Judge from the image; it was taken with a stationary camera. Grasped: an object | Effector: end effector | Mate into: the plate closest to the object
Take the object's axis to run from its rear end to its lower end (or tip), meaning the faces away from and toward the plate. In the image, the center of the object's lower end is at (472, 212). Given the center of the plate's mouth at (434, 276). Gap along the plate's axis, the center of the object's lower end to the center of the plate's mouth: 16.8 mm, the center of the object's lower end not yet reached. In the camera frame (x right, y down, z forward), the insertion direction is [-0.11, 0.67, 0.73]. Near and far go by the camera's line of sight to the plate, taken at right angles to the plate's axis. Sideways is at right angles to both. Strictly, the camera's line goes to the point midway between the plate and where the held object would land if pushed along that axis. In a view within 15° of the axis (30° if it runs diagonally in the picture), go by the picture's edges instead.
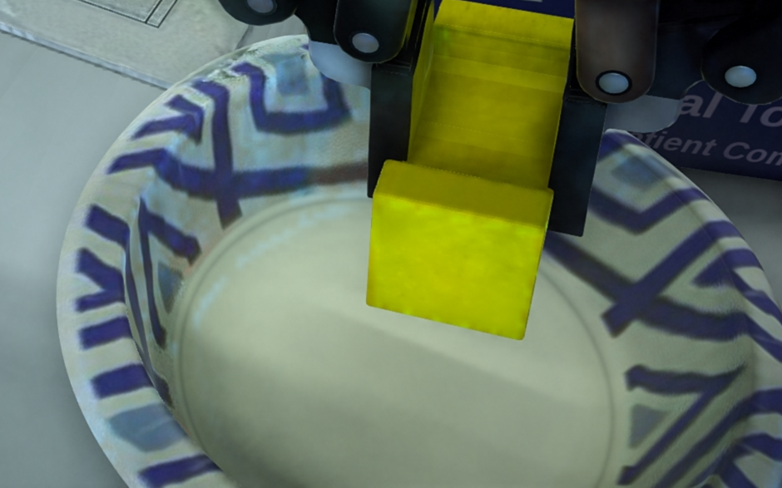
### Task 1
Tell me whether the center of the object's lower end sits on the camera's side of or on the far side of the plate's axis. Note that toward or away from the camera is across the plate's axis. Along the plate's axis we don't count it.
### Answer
far side
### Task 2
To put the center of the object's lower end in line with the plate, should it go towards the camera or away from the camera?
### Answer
towards
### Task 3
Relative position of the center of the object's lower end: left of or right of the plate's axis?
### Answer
right
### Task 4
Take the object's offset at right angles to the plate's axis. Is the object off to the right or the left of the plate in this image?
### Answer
The right
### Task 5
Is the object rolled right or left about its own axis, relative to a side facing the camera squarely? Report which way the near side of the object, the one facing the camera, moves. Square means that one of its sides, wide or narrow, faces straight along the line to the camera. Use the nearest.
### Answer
left
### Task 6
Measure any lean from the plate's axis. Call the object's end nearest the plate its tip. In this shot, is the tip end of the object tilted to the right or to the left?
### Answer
It's tilted to the right.
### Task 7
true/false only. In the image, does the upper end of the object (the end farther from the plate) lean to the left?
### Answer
true
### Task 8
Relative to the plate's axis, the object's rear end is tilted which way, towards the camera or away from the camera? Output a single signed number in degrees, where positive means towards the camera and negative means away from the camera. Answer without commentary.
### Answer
-1
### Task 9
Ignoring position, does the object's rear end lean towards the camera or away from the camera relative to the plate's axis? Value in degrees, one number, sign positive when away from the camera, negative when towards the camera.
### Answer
1
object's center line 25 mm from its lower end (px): (486, 117)
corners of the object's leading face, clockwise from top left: (431, 105), (567, 130), (523, 343), (364, 306)
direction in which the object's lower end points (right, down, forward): [0.02, 0.73, 0.68]
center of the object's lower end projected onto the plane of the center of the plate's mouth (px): (453, 264)
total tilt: 9°
